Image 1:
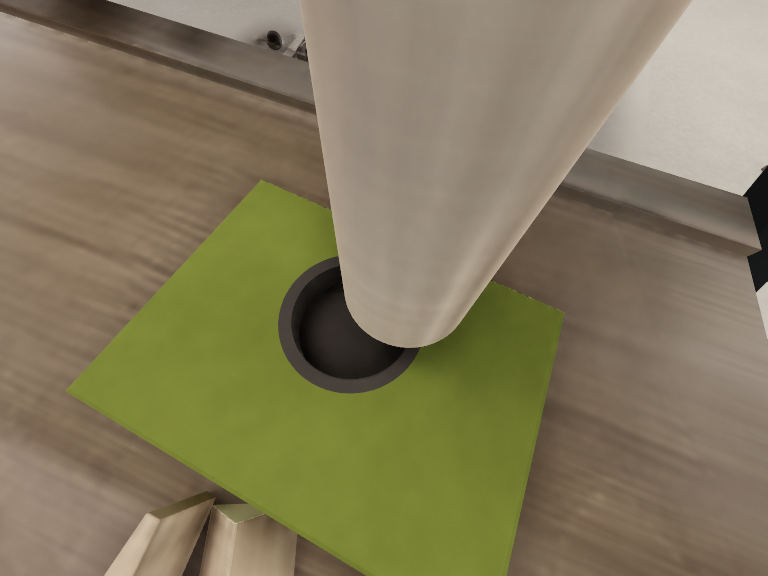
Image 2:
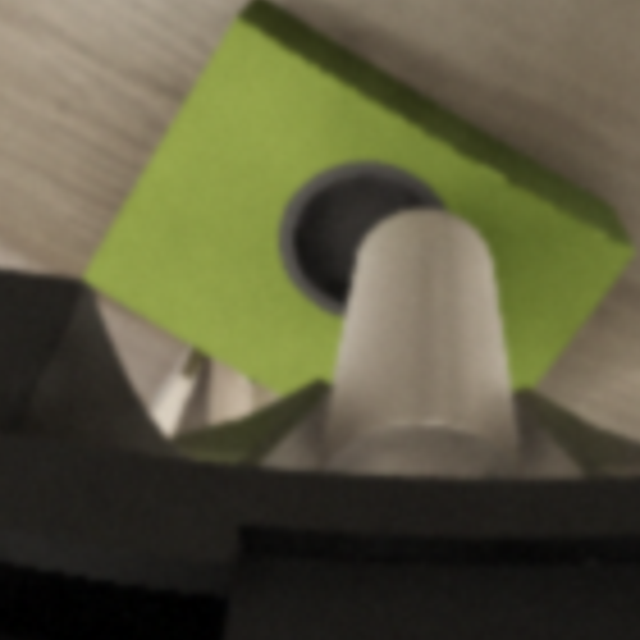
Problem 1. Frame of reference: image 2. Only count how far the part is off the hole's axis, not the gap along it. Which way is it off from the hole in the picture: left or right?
Right
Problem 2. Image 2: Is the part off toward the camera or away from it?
toward
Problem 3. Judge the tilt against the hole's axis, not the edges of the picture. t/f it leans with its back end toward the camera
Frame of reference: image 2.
true
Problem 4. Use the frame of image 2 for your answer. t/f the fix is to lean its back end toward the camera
false
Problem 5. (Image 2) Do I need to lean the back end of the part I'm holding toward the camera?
No.
